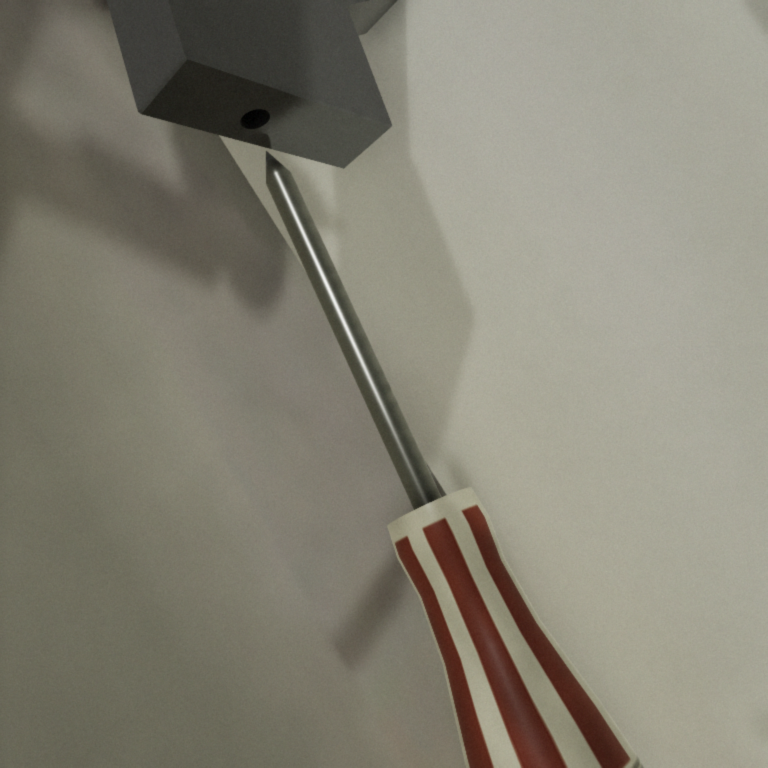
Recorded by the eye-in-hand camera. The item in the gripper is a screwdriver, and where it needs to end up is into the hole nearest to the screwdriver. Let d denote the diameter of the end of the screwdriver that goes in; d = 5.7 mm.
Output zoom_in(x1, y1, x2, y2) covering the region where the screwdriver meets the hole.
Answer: zoom_in(130, 80, 380, 330)
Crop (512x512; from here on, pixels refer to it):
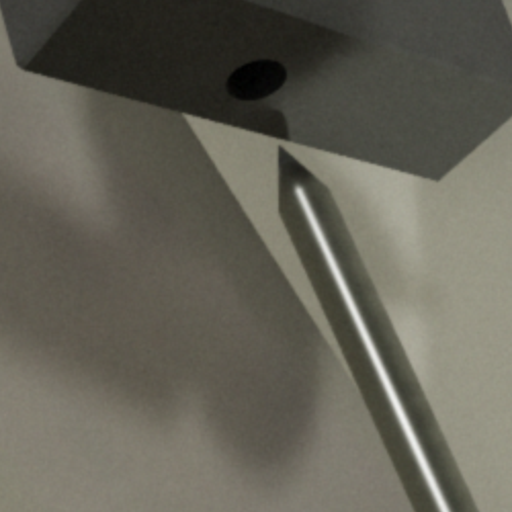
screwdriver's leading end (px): (277, 143)
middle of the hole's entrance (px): (256, 80)
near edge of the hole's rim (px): (250, 62)
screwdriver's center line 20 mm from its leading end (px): (355, 315)
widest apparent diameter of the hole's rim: 63 px
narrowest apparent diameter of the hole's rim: 38 px
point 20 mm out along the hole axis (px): (311, 249)
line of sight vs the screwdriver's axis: 61.3°
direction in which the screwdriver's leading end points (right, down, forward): [-0.41, -0.89, 0.22]
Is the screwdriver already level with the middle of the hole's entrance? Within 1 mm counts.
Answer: no
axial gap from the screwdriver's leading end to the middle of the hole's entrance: 0.0075 m
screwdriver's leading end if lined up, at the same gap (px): (276, 142)
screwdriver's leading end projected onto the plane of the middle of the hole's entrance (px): (257, 81)
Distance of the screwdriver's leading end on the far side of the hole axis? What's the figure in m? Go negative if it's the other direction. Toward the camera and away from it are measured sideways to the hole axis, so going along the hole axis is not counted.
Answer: 0.0002
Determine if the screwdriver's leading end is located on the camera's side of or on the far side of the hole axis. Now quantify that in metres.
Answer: 0.0002 m to the far side
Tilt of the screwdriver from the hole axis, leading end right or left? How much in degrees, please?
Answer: 5.7° left
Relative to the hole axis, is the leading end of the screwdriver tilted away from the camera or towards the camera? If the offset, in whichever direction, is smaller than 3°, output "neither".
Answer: towards
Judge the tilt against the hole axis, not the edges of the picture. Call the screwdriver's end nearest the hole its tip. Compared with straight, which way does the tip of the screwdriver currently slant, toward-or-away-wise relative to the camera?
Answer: Toward the camera
